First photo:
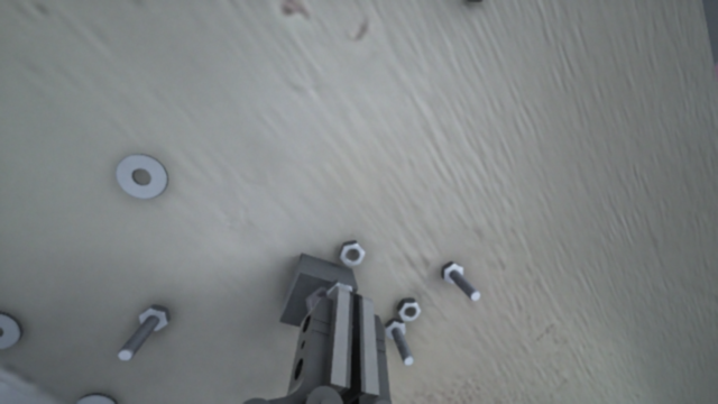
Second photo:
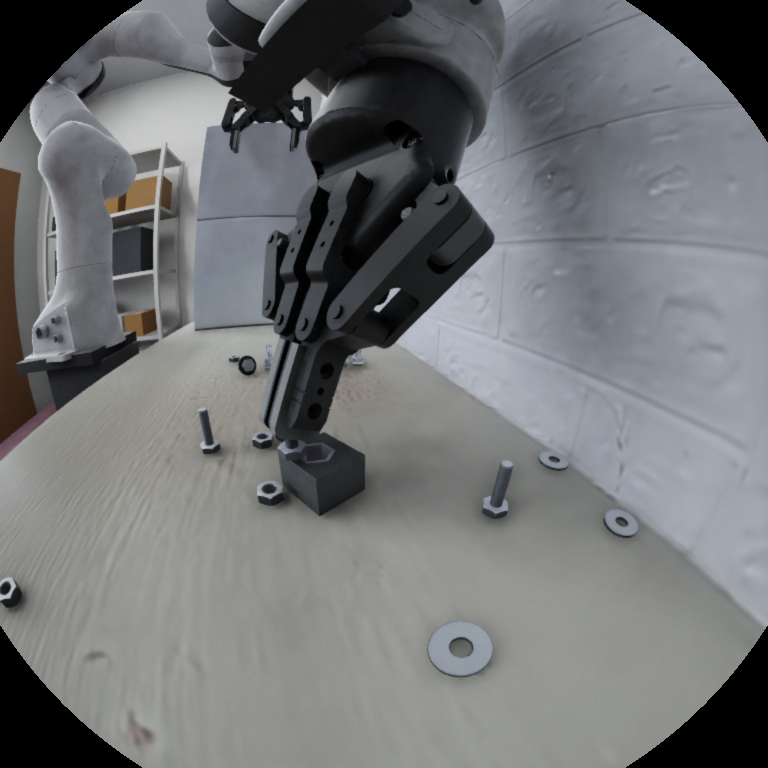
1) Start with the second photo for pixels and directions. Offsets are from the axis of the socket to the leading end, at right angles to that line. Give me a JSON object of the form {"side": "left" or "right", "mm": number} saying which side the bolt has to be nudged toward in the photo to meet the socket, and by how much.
{"side": "right", "mm": 10.1}

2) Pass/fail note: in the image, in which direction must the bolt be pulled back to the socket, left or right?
Right

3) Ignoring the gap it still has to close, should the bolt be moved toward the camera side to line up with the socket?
No

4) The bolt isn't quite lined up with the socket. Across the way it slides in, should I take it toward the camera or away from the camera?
away

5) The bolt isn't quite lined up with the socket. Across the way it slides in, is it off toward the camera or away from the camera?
toward
